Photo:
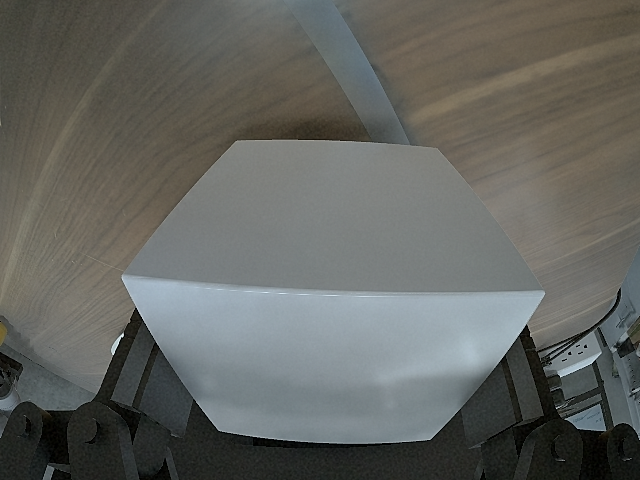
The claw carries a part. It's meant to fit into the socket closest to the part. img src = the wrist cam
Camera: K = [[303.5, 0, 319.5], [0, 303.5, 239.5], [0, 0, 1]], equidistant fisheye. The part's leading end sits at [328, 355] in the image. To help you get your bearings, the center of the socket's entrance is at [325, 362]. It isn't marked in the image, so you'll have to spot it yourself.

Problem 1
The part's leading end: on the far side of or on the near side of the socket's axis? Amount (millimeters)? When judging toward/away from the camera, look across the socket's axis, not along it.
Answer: 0 mm
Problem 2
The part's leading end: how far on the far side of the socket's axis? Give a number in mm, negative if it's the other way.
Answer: 0
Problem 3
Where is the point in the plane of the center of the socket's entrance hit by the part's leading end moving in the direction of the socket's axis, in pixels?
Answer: [328, 363]
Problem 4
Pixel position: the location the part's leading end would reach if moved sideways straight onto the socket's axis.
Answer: [325, 354]
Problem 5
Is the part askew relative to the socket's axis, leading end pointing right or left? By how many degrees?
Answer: 1° left
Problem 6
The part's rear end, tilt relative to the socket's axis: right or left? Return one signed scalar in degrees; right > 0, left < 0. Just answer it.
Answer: +1
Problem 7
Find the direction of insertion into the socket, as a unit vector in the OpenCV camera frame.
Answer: [0.01, 0.69, 0.73]
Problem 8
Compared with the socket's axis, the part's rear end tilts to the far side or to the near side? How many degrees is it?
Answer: 11° to the far side
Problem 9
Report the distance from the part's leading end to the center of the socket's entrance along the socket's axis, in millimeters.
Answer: 8
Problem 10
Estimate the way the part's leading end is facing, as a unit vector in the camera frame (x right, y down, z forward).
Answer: [-0.01, 0.81, 0.58]
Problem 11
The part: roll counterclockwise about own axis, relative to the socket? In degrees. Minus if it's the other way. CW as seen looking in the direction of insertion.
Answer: -3
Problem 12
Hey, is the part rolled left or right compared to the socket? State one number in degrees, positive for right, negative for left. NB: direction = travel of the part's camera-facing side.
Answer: -3
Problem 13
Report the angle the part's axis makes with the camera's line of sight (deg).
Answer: 33
